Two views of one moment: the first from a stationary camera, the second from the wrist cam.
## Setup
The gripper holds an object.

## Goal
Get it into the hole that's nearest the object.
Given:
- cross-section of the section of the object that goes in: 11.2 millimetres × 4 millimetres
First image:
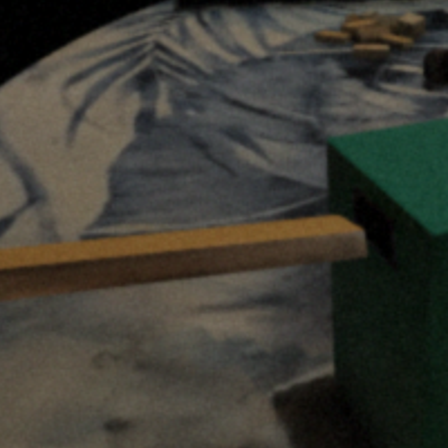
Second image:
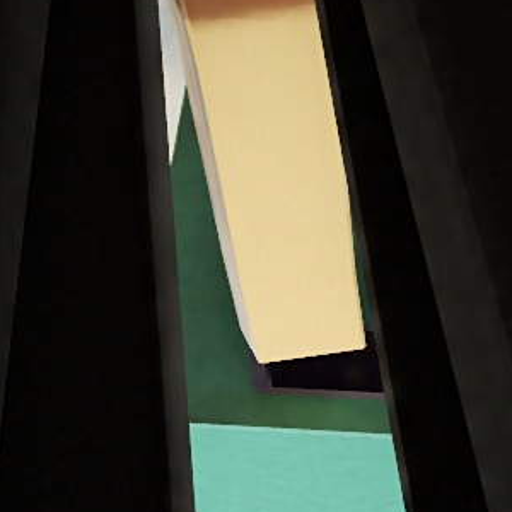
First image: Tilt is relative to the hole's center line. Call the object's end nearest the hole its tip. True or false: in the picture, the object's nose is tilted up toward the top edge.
False
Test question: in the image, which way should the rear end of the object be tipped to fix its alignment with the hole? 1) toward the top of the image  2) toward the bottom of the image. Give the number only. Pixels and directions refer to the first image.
2
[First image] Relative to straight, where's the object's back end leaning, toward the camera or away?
It's leaning toward the camera.
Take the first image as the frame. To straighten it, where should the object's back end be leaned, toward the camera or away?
It should be leaned away from the camera.
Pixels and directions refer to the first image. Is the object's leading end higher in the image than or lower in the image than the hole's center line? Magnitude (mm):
0.5 mm lower
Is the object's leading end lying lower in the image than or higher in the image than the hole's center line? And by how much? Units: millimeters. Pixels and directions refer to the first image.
0.5 mm lower
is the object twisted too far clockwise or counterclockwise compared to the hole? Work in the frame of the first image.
counterclockwise
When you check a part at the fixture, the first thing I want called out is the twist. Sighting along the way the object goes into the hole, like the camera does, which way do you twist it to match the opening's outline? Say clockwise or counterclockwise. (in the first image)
clockwise
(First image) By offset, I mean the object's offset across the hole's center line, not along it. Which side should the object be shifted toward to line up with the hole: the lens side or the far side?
the far side
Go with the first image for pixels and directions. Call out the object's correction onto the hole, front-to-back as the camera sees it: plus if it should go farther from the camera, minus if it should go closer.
+1.8 mm
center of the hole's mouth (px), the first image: x=374, y=226
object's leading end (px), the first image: x=353, y=234
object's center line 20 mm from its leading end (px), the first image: x=224, y=249
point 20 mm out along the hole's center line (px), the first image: x=253, y=253
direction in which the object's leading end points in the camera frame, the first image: [0.92, -0.13, 0.36]
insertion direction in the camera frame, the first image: [0.92, -0.22, 0.33]
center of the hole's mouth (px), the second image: x=326, y=359
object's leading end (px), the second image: x=302, y=338
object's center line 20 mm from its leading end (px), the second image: x=282, y=235
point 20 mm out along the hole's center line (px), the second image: x=307, y=241
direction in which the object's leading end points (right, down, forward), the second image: [0.12, 0.39, 0.91]
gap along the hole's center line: 4.5 mm
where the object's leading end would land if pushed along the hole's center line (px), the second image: x=307, y=362
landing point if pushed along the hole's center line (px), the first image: x=379, y=228
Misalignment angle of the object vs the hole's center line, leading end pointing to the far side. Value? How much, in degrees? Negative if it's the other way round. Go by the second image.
6
